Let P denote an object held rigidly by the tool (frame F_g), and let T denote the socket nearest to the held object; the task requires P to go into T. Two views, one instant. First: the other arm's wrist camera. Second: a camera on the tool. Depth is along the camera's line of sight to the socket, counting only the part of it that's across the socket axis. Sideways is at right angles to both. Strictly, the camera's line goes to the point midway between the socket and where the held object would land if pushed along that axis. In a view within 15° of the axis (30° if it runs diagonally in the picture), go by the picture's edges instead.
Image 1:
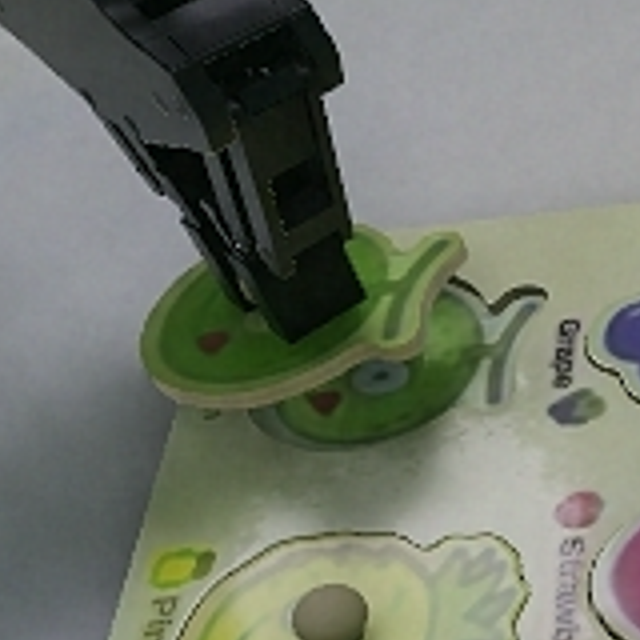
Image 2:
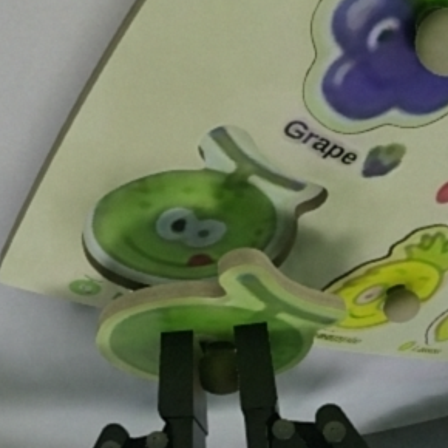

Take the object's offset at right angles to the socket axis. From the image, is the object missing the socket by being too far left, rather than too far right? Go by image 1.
Yes

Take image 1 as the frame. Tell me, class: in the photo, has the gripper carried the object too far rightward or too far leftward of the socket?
It has carried it too far leftward.

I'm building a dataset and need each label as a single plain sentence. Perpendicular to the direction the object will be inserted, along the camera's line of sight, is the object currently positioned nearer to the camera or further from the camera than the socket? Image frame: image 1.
It is positioned nearer to the camera.

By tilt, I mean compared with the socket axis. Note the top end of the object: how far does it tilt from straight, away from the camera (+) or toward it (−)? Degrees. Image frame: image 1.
5°

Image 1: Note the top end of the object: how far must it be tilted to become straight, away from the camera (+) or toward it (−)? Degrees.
-5°
